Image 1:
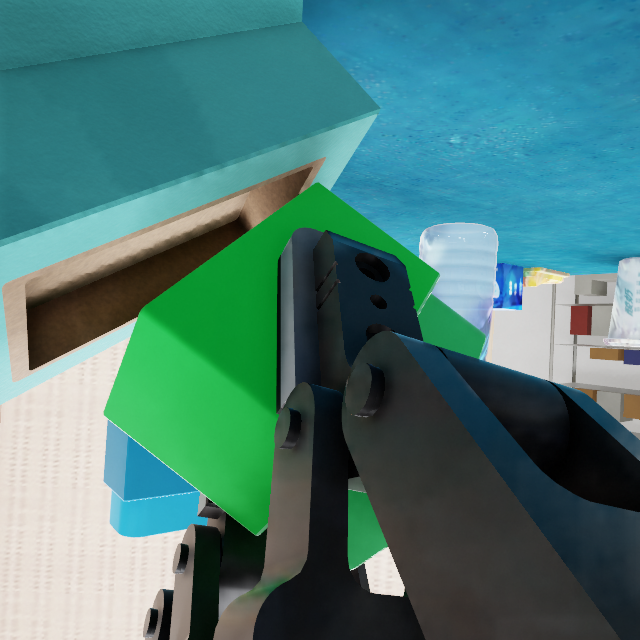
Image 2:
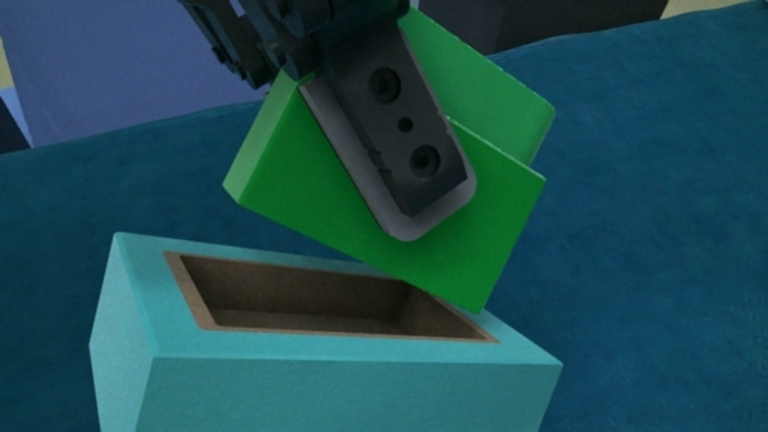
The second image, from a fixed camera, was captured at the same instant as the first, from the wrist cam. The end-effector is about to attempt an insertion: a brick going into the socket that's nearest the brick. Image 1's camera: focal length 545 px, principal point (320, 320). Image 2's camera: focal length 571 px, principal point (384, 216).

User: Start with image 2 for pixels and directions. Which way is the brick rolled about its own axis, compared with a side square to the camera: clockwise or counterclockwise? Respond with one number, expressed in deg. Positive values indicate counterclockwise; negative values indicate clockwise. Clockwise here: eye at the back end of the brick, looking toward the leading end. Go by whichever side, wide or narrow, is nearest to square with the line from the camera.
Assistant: +21.9

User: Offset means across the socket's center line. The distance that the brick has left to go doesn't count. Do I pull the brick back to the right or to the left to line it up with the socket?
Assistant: right

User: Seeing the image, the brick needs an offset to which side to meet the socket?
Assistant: The right

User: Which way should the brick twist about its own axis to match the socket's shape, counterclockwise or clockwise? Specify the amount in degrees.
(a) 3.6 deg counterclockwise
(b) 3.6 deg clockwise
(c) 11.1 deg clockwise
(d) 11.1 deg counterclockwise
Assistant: d

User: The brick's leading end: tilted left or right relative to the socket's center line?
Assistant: left

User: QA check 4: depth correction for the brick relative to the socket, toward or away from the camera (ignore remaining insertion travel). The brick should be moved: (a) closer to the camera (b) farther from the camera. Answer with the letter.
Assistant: a

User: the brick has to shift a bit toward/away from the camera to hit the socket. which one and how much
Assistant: toward, 5.3 mm

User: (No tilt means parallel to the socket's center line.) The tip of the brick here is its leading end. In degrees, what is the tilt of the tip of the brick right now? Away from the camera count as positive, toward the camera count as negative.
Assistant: -10.4°
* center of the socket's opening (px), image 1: (179, 263)
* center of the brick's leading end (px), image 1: (222, 283)
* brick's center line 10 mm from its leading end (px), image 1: (261, 313)
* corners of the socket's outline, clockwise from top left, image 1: (24, 281), (314, 165), (265, 252), (29, 371)
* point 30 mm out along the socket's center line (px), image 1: (266, 372)
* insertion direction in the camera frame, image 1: [-0.63, -0.76, 0.14]
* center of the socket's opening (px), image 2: (337, 298)
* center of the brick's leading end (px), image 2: (349, 249)
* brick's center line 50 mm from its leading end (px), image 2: (444, 61)
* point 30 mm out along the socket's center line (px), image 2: (375, 174)
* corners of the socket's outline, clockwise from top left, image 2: (178, 254), (411, 281), (488, 339), (216, 326)
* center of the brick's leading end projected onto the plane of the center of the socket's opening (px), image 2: (337, 290)
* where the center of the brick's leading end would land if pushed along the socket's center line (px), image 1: (192, 246)

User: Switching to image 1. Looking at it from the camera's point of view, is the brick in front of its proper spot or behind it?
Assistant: front

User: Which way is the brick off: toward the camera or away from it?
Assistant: Toward the camera, 3.1 mm.
